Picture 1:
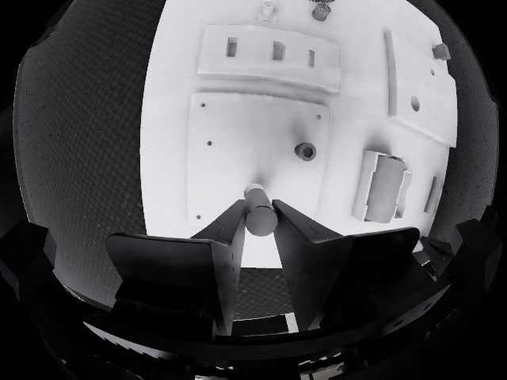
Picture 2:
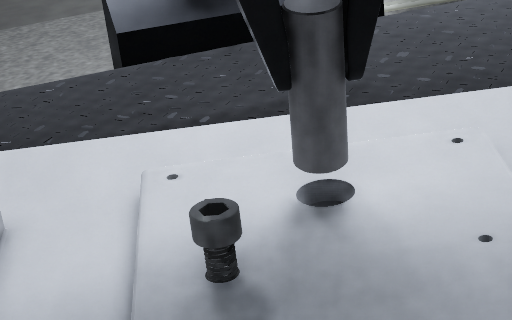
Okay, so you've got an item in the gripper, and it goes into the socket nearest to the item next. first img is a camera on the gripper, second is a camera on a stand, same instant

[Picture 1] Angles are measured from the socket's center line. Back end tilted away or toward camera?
toward
